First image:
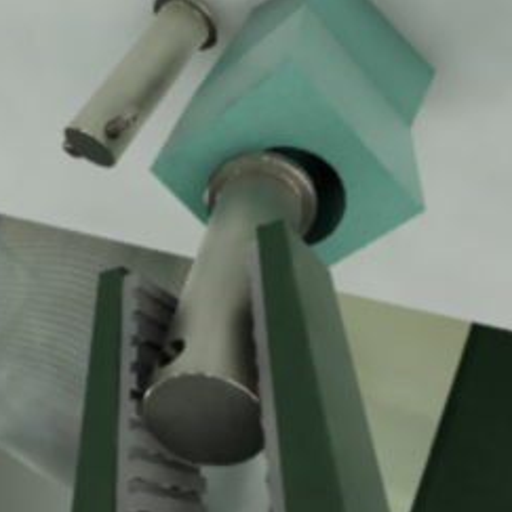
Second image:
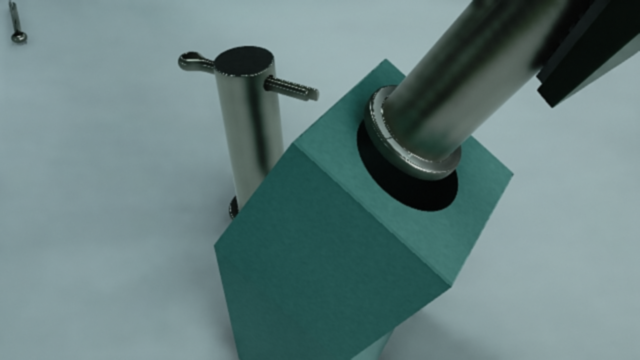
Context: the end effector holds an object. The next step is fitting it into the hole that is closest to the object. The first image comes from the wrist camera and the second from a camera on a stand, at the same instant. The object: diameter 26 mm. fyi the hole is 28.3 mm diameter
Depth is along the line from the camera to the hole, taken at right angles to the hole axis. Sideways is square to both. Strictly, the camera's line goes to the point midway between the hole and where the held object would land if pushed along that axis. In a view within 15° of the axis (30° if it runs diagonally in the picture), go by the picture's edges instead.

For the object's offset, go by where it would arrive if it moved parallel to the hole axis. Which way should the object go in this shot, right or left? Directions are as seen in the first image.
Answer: It should go right.
